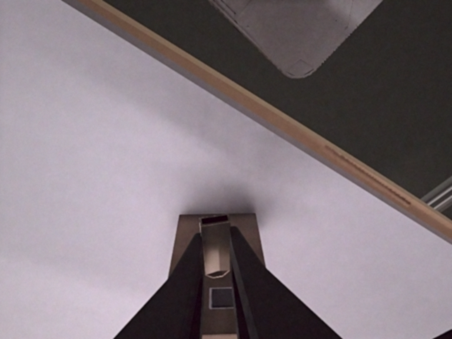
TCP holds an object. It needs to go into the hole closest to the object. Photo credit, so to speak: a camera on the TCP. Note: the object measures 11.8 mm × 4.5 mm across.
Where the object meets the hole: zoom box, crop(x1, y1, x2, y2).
crop(170, 199, 310, 339)
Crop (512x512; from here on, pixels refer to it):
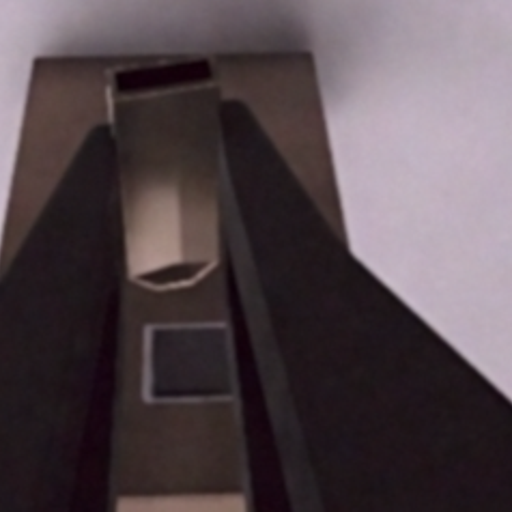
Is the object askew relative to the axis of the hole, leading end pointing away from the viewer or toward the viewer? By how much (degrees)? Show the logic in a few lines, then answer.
Leading end at (172, 272)
30 mm back along its center line: (165, 121)
If it were straight, that would be at (168, 103)
The difference has a component of 16.9 px toward the viewer
At about 6.49 px/mm, that's 16.9 / 6.49 = 2.6 mm
Its tail end leans asin(2.6 / 30) = 5° that way, so its leading end points away from the viewer
Answer: 5° away
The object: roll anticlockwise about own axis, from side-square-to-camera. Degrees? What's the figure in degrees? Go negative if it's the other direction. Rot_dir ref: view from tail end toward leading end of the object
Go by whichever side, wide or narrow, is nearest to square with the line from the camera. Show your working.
Across its leading end, its midline runs from (143, 277) to (200, 267)
Square to the camera, that would run from (143, 274) to (201, 270)
So it's rolled about 7° anticlockwise
Answer: 7
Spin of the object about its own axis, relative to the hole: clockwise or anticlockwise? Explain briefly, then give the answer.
Across its leading end, its midline runs from (143, 277) to (200, 267)
Matched to the hole, that would run from (143, 273) to (201, 271)
So it's rolled about 9° anticlockwise
Answer: Anticlockwise
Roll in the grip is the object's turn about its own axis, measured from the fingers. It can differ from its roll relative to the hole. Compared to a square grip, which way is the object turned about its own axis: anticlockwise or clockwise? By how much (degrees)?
8° anticlockwise
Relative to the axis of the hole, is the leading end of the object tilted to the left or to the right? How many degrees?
1° right
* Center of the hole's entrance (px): (213, 360)
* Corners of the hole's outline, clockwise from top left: (150, 328), (272, 325), (279, 394), (149, 398)
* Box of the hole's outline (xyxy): [149, 325, 279, 398]
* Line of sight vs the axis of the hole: 32°
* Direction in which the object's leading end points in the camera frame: [0.01, 0.80, 0.60]
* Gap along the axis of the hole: 19.6 mm
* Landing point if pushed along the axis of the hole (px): (174, 361)
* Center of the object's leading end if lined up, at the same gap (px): (214, 271)
